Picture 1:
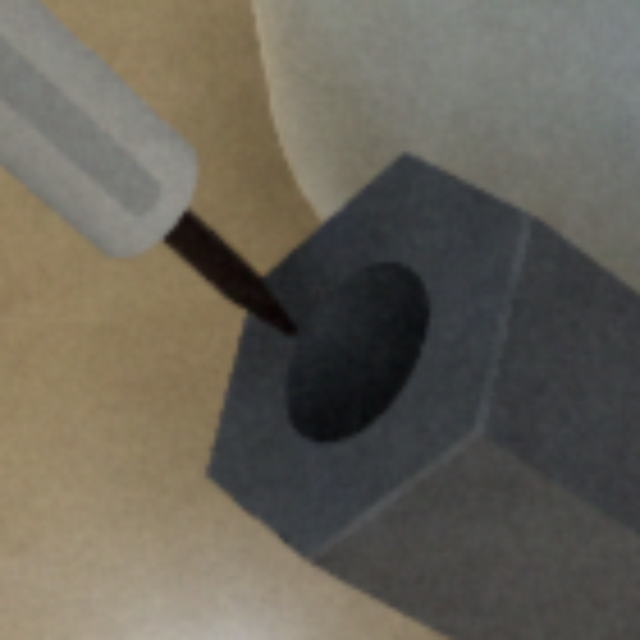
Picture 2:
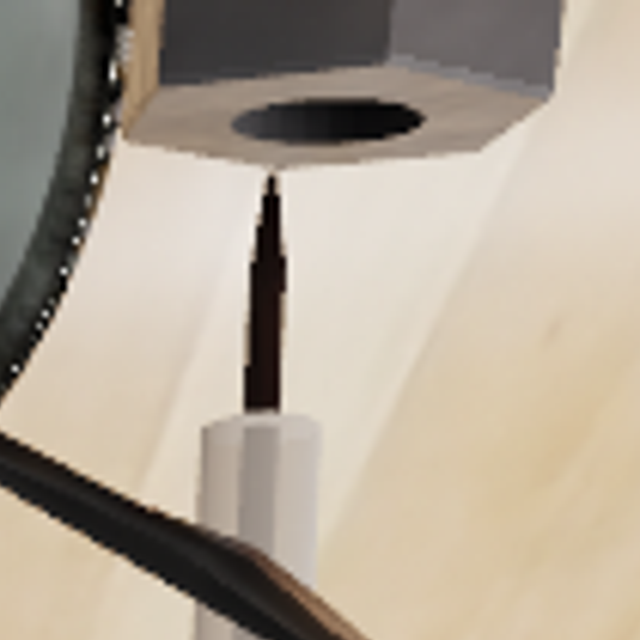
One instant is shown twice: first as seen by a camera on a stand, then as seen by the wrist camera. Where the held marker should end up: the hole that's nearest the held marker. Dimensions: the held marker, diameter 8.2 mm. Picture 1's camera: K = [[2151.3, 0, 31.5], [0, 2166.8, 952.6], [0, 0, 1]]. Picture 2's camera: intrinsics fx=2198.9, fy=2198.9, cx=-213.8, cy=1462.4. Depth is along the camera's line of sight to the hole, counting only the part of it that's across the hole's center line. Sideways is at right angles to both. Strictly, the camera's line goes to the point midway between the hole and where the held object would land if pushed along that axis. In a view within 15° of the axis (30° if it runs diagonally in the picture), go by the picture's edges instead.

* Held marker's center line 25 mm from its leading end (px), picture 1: [50, 112]
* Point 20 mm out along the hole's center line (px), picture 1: [132, 211]
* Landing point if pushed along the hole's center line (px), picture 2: [275, 131]
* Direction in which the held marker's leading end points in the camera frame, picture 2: [0.01, -0.98, -0.18]
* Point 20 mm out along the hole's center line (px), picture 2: [295, 456]
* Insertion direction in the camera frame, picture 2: [0.02, -0.94, -0.33]
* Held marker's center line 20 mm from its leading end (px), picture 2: [257, 491]
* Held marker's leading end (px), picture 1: [292, 331]
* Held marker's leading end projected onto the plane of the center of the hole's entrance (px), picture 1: [318, 347]
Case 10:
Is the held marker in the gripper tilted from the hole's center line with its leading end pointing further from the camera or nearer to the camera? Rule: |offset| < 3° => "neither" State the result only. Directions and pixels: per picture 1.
Further
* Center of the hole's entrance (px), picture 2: [326, 122]
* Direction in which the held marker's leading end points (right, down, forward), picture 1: [0.65, 0.31, 0.69]
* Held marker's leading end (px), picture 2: [271, 174]
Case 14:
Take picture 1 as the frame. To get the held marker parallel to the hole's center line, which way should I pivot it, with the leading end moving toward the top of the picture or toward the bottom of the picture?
Up
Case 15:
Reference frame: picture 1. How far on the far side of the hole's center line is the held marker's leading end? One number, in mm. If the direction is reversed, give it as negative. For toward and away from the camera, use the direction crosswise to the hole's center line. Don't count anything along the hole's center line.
3.7
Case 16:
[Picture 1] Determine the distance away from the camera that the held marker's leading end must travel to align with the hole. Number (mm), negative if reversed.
-3.7
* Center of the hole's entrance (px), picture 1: [354, 352]
